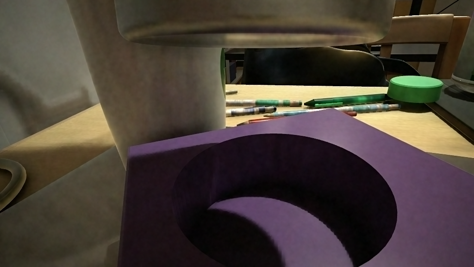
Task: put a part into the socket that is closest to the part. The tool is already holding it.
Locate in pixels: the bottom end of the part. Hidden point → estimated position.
(250, 43)

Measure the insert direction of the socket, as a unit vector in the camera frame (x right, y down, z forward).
[0.05, 0.89, 0.44]

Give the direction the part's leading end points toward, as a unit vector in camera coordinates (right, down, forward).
[0.00, 0.96, 0.29]

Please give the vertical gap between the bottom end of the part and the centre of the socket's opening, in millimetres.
47 mm

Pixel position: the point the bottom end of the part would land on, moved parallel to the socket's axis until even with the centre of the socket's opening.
(253, 171)

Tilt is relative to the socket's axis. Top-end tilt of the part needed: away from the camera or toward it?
The top end needs tilting 10° toward the camera.

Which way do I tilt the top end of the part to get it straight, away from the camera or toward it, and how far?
Toward the camera, 10 degrees

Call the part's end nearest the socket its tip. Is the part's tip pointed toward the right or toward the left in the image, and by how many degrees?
Toward the left, 2°

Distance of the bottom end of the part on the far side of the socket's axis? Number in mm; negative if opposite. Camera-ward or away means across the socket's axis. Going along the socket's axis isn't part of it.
5

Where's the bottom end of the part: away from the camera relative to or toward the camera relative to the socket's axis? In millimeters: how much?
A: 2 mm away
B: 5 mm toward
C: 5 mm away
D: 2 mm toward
C

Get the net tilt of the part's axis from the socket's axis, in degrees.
10°
